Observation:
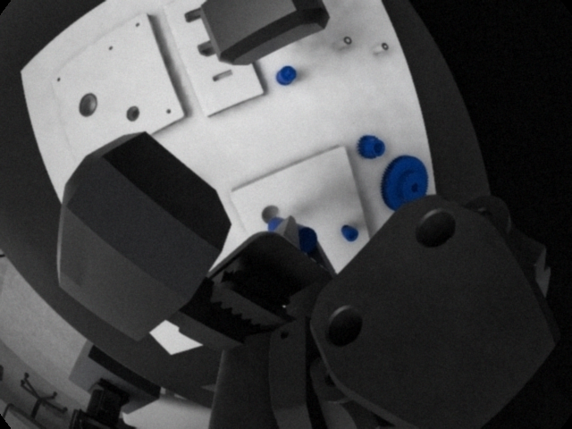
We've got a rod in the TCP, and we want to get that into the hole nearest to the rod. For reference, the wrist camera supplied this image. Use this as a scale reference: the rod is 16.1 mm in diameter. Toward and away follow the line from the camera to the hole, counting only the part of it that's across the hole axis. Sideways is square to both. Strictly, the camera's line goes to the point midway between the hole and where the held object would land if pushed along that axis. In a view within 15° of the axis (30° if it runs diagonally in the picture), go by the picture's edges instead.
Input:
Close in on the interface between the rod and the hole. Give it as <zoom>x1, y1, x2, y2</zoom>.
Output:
<zoom>230, 190, 340, 300</zoom>
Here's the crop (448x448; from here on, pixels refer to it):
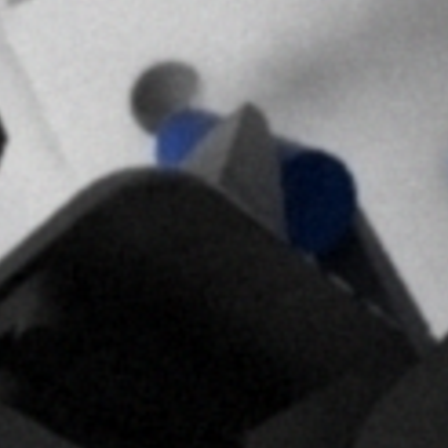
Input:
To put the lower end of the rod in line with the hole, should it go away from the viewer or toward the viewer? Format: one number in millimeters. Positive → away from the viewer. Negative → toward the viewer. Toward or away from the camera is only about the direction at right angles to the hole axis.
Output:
-4.3
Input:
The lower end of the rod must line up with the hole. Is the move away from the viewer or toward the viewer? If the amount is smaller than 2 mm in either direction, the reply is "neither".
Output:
Toward
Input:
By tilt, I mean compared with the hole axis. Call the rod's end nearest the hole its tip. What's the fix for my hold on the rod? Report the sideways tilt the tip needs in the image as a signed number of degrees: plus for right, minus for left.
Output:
13°
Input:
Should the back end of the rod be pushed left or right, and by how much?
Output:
Left, 13°
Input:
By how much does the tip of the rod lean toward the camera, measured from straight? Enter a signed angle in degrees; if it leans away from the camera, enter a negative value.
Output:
-5°
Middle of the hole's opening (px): (171, 100)
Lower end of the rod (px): (194, 149)
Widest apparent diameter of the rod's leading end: 84 px
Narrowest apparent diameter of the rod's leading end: 77 px
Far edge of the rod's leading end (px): (213, 184)
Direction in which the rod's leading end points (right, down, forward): [-0.38, -0.12, 0.92]
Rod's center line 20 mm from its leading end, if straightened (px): (215, 190)
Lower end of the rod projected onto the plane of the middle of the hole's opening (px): (178, 118)
